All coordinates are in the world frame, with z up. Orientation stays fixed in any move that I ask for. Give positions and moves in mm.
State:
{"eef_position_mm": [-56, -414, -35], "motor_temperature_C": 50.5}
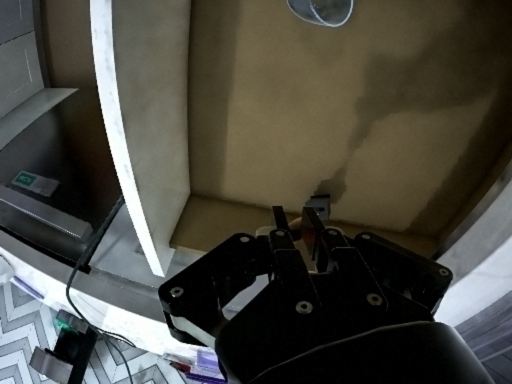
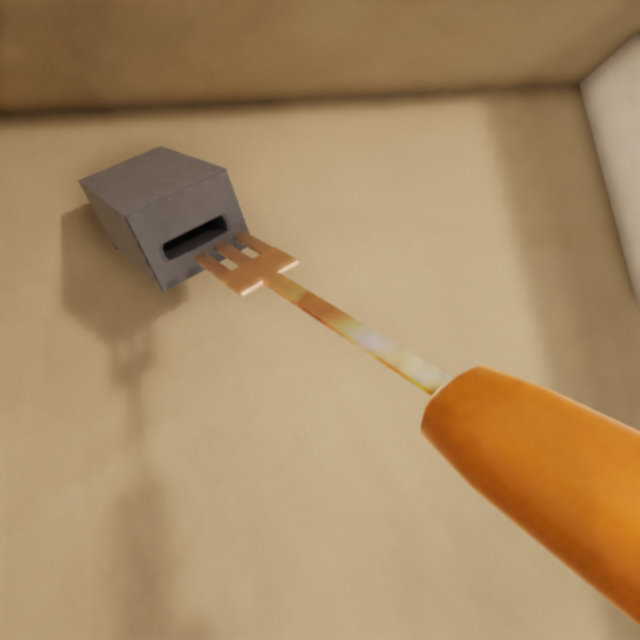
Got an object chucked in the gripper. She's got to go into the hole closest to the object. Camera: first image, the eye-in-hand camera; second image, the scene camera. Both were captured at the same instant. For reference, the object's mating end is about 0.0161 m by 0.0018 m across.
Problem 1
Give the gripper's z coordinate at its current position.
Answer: -35
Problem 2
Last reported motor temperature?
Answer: 50.5 C
